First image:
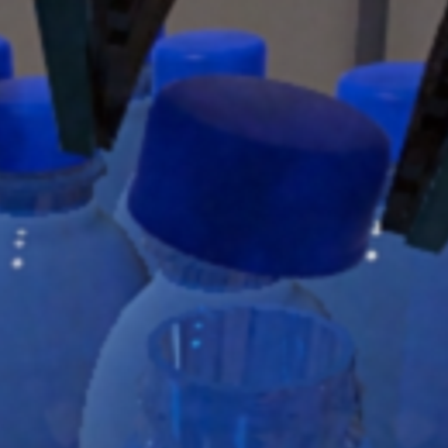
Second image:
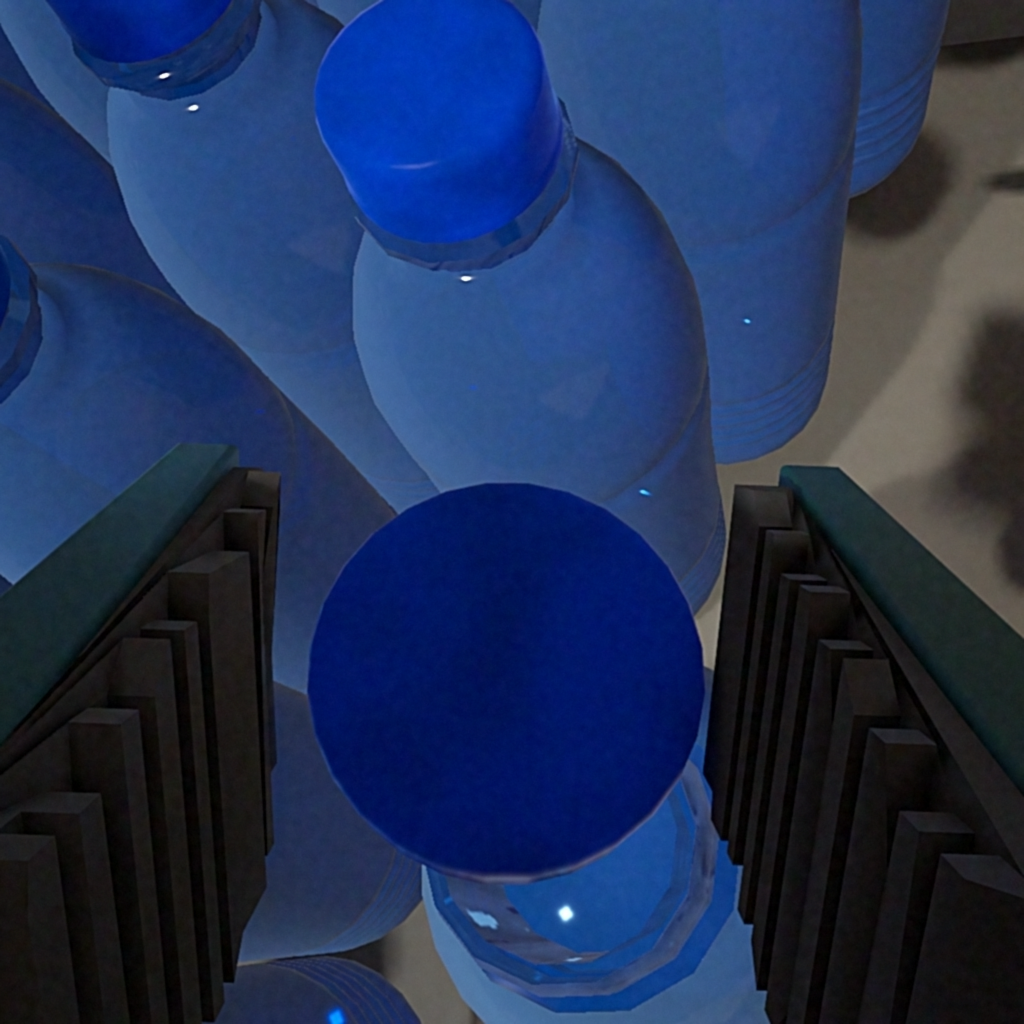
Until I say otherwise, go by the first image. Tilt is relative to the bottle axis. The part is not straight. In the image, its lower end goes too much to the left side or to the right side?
left
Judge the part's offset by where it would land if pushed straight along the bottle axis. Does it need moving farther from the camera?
No.
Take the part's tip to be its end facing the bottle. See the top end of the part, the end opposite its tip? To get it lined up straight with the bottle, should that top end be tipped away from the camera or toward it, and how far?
Away from the camera, 2 degrees.
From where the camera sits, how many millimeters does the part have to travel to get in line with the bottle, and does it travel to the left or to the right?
0.8 mm, to the right
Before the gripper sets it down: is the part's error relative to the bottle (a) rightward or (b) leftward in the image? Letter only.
b
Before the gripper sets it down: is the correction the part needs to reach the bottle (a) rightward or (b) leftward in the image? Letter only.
a
